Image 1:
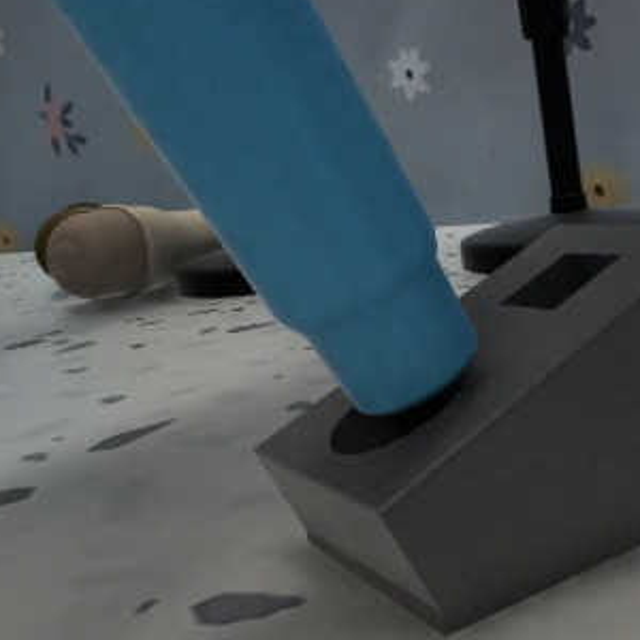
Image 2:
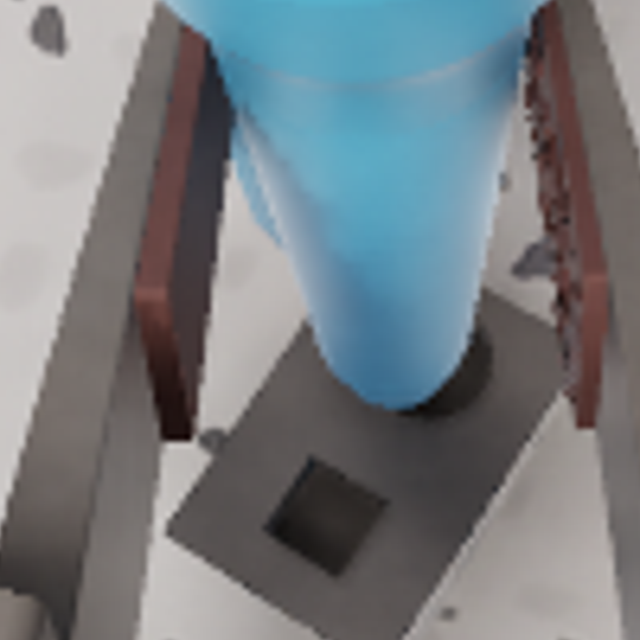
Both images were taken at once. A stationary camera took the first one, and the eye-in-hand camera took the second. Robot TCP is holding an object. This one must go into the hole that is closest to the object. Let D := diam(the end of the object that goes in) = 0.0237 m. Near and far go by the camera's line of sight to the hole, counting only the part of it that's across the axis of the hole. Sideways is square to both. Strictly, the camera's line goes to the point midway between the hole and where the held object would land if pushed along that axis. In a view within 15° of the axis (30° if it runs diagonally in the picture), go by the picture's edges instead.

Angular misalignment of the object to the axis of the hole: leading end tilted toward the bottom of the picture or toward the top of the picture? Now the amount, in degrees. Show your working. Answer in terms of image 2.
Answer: Leading end at [395, 355]
50 mm back along its center line: [389, 280]
If it were straight, that would be at [384, 284]
The difference has a component of 3.4 px toward the top of the picture
At about 5.56 px/mm, that's 3.4 / 5.56 = 0.6 mm
Its tail end leans asin(0.6 / 50) = 1° that way, so its leading end points toward the bottom of the picture
Answer: 1 degree down
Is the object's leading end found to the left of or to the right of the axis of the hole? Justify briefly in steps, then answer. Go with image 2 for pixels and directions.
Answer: Leading end at [395, 355], hole at [429, 357]
Gap along the axis ≈ 3.6 mm
Pushed straight in, it lands at [396, 359]
Its miss has a component of 32.6 px to the left
Scale that way ≈ 4.88 px/mm
Offset = 32.6 / 4.88 = 6.7 mm
Answer: Left
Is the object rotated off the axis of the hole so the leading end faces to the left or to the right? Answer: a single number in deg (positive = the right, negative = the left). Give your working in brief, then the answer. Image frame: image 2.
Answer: Leading end at [395, 355]
50 mm back along its center line: [389, 280]
If it were straight, that would be at [384, 284]
The difference has a component of 5.4 px to the right
At about 5.82 px/mm, that's 5.4 / 5.82 = 0.9 mm
Its tail end leans asin(0.9 / 50) = 1° that way, so its leading end points to the left
Answer: -1
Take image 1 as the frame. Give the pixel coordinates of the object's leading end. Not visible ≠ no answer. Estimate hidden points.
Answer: [421, 377]
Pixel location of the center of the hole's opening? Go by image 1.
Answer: [399, 404]
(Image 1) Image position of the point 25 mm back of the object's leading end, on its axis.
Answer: [343, 252]
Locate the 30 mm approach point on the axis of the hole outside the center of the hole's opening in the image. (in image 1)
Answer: [309, 255]
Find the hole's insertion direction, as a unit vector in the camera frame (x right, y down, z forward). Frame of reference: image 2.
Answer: [0.09, 0.38, 0.92]
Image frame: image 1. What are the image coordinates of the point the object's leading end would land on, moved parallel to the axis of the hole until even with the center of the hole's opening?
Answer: [431, 395]
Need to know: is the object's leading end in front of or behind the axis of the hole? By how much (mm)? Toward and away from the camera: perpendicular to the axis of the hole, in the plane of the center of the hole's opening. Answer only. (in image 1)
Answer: 3.9 mm in front
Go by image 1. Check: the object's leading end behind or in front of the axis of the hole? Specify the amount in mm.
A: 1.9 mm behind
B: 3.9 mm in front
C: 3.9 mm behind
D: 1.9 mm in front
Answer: B
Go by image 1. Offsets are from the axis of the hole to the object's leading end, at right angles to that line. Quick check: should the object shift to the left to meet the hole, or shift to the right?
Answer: It should shift to the left.
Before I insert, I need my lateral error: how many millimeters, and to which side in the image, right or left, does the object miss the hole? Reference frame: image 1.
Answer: 5.5 mm, right
